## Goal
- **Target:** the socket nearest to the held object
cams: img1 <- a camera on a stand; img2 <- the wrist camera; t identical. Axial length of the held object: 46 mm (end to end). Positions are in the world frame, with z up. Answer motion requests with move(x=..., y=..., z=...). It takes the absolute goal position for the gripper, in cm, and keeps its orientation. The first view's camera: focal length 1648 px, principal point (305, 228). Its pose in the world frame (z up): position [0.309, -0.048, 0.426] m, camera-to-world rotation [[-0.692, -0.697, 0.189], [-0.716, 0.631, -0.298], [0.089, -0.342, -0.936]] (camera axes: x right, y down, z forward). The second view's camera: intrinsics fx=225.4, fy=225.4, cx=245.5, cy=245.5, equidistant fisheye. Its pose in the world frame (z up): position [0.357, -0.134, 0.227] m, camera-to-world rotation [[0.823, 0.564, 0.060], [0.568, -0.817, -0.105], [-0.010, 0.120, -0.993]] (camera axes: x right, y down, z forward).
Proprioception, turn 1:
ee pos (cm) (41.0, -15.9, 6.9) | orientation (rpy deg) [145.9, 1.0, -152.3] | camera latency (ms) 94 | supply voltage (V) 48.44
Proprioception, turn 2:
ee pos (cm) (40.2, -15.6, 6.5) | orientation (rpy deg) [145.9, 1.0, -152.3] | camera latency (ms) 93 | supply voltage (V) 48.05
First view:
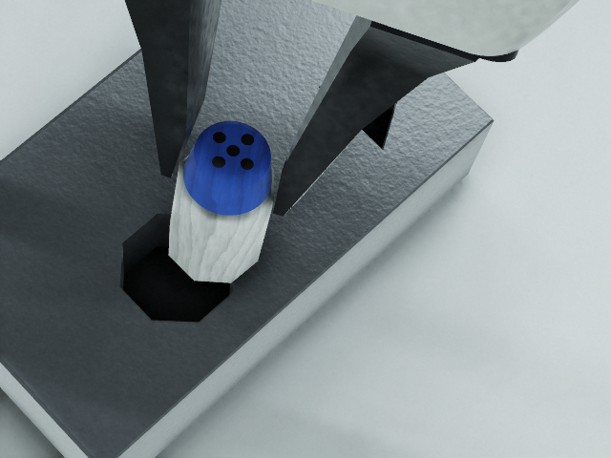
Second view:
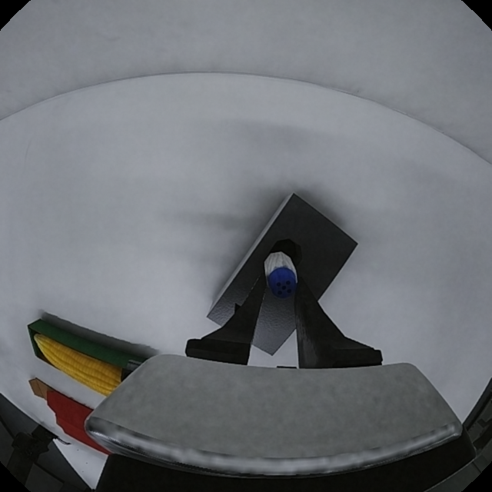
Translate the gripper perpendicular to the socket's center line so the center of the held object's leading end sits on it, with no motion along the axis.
move(x=40.4, y=-14.6, z=6.5)
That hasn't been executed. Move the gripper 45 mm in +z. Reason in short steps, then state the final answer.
Now at (40.2, -15.6, 6.5)
Move by (0.0, 0.0, 4.5)
x: 40.2 + 0.0 = 40.2
y: -15.6 + 0.0 = -15.6
z: 6.5 + 4.5 = 11.0
So: move(x=40.2, y=-15.6, z=11.0)
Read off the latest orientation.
[145.9, 1.0, -152.3]
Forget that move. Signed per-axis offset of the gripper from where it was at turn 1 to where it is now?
(-0.8, 0.3, -0.4)
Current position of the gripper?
(40.2, -15.6, 6.5)
